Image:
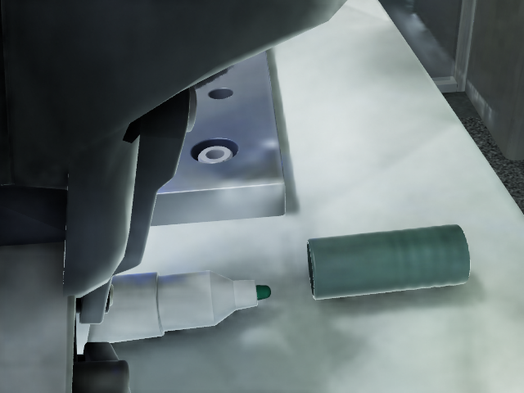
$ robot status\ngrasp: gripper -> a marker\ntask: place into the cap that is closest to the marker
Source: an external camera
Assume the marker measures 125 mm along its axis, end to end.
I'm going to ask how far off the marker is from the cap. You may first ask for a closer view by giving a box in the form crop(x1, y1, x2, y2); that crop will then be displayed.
crop(150, 193, 350, 393)
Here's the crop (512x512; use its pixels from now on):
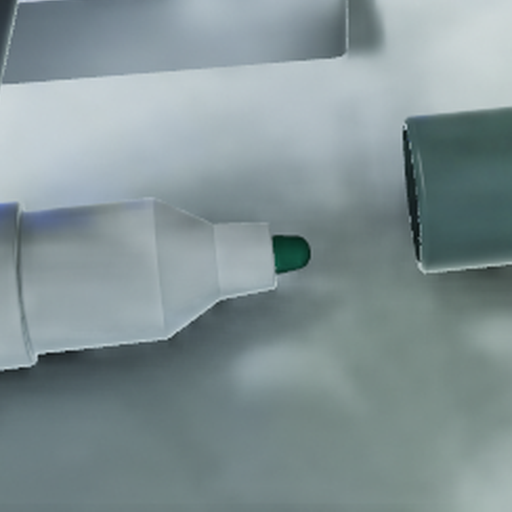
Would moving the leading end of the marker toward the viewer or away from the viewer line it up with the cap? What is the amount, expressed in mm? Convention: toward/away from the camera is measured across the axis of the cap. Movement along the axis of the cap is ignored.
Can't tell exactly from this view: somewhere between 0.0 mm and 14.0 mm away. A closer look or another angle would help.
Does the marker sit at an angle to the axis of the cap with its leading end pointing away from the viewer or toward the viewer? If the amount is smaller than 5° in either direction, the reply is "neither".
neither
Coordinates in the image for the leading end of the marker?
(310,251)
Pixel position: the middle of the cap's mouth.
(411,194)
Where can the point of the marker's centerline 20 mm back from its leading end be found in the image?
(123,271)
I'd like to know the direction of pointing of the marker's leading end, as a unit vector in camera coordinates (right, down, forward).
[0.99, -0.10, 0.06]
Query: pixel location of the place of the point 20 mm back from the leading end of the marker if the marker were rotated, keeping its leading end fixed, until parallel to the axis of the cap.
(124,270)
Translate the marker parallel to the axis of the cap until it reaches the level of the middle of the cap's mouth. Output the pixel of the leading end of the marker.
(418,239)
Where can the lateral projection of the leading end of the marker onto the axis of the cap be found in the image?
(305,205)
